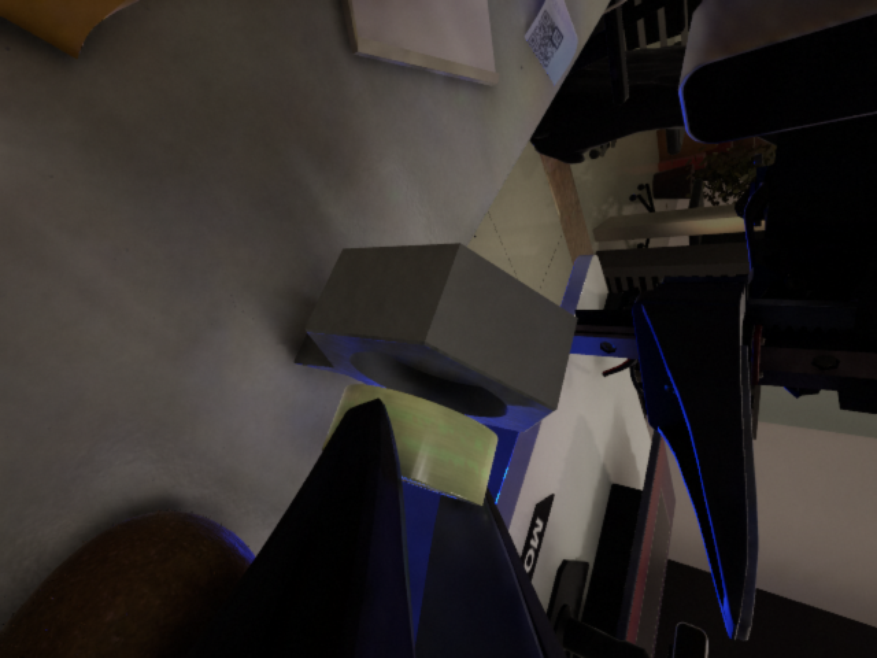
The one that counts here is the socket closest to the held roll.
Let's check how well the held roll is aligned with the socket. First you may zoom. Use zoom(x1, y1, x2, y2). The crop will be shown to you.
zoom(260, 160, 630, 530)
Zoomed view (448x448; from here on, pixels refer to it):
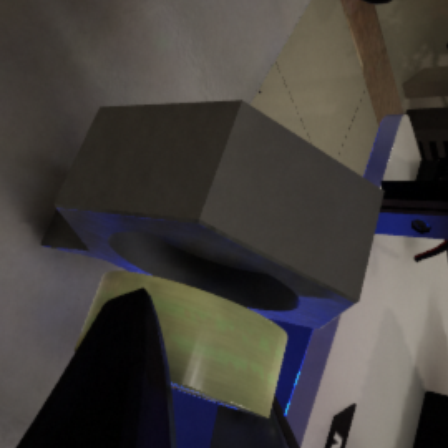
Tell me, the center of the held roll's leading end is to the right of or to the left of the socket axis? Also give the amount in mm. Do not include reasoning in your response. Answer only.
Right, 0.8 mm
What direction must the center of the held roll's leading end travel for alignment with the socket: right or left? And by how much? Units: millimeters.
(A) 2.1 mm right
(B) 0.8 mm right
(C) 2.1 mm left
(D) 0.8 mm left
D
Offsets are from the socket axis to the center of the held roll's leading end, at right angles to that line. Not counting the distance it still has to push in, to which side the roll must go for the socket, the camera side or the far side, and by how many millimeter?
To the far side, 6.4 mm.
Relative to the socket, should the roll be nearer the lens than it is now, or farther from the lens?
Farther
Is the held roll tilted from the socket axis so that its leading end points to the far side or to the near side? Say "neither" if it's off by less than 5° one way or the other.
neither
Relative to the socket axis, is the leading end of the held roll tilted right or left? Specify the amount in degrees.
0°
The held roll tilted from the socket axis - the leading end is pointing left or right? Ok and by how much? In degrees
0°
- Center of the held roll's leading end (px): (194, 308)
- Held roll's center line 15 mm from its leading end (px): (172, 372)
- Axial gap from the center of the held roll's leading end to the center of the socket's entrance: 9.3 mm
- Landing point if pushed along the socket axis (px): (207, 270)
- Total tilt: 1°
